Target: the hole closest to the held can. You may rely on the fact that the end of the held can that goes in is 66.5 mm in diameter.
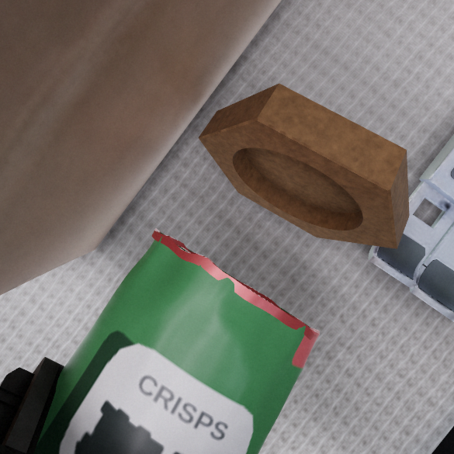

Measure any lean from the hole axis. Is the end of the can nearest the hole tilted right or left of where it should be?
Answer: right

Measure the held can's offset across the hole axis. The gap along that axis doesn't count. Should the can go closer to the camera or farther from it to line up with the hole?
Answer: Farther

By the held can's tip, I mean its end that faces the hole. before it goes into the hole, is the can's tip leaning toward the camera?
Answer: yes

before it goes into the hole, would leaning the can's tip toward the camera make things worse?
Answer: yes
